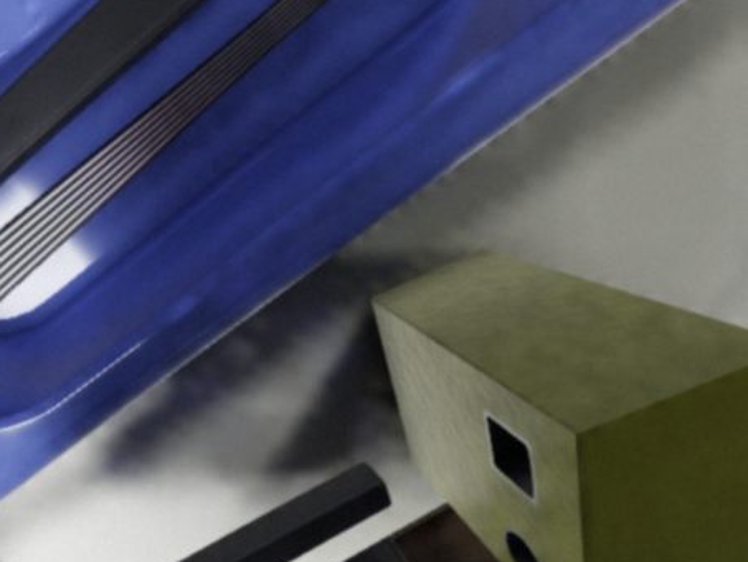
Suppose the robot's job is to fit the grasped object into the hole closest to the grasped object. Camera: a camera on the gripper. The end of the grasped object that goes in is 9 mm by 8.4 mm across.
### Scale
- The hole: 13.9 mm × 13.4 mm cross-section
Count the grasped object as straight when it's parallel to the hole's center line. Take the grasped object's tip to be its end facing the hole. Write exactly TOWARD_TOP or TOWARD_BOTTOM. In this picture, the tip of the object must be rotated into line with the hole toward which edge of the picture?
TOWARD_BOTTOM
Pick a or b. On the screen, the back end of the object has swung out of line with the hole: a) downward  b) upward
a
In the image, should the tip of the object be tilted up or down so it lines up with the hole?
down
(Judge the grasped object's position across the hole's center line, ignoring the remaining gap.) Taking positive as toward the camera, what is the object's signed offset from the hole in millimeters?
-6.7 mm
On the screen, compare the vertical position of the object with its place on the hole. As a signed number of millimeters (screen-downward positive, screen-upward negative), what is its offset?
-5.3 mm
